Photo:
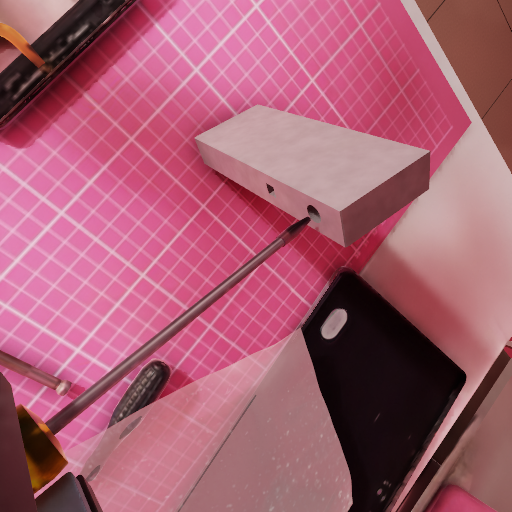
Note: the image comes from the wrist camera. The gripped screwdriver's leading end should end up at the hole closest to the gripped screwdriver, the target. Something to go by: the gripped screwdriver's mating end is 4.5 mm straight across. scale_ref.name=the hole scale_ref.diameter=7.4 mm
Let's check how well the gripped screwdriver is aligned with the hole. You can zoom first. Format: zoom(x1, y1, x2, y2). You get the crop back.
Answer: zoom(240, 160, 360, 280)
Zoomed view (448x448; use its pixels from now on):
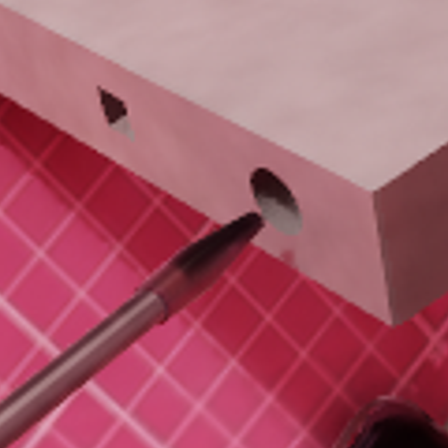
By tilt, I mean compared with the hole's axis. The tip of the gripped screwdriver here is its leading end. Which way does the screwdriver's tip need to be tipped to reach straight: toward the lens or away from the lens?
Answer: Toward the lens, by 20.0°.
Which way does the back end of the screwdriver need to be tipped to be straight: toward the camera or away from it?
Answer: The back end needs to be tipped away from the camera.
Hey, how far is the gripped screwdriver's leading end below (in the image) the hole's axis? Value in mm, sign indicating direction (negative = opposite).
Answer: 0
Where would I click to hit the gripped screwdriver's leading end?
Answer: (255, 220)
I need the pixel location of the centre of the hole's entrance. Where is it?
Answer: (276, 202)
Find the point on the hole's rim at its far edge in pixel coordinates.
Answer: (261, 212)
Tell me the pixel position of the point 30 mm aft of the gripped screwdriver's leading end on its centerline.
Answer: (53, 385)
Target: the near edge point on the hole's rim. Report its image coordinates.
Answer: (291, 192)
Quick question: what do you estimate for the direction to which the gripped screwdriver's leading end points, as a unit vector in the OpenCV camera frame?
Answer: [0.63, -0.51, 0.58]
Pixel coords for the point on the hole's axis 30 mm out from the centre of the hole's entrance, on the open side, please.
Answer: (20, 370)
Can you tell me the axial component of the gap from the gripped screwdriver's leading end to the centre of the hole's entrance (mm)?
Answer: 3 mm
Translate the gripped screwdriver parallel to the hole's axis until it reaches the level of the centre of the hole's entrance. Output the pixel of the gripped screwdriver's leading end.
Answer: (277, 205)
